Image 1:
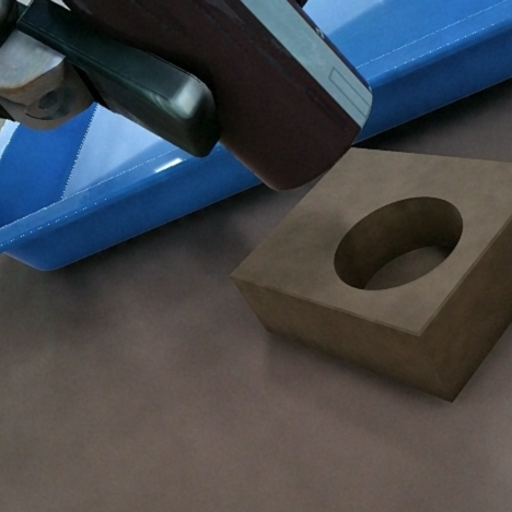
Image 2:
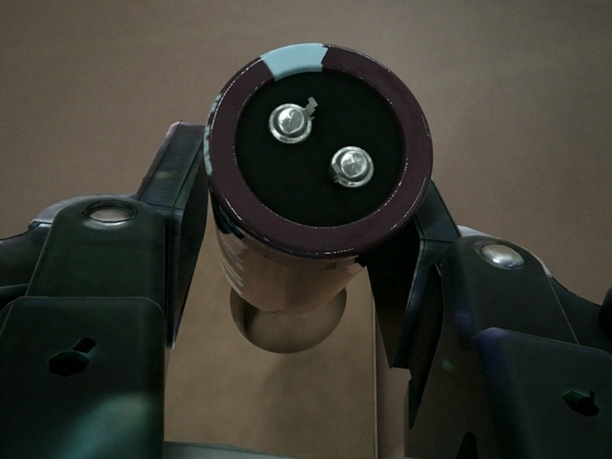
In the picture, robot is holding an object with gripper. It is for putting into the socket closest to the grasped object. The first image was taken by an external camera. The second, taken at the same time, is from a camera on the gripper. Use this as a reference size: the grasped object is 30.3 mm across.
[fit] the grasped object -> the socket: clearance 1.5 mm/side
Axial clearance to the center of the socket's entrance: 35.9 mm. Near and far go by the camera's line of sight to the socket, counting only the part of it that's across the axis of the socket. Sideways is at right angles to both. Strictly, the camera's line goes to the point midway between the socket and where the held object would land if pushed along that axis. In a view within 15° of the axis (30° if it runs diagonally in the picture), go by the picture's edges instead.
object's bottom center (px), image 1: (318, 136)
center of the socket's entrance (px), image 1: (396, 241)
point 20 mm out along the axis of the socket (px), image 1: (366, 177)
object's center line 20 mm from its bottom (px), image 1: (254, 72)
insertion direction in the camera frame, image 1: [0.43, 0.67, 0.61]
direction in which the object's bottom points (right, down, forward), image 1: [0.67, 0.52, 0.54]
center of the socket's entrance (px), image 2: (287, 294)
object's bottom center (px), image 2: (287, 248)
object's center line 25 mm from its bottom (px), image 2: (297, 218)
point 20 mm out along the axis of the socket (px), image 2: (275, 268)
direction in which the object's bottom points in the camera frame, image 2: [-0.10, 0.26, 0.96]
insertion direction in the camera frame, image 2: [0.13, 0.42, 0.90]
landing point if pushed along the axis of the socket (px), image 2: (307, 299)
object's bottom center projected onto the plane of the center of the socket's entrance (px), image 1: (378, 256)
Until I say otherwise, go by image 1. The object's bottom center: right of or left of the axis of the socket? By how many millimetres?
5 mm left
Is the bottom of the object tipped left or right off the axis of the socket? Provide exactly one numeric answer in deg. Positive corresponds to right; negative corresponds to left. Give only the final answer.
17
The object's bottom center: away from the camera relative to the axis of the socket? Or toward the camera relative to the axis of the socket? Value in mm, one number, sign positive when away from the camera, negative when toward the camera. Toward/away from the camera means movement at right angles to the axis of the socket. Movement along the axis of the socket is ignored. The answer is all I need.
-2
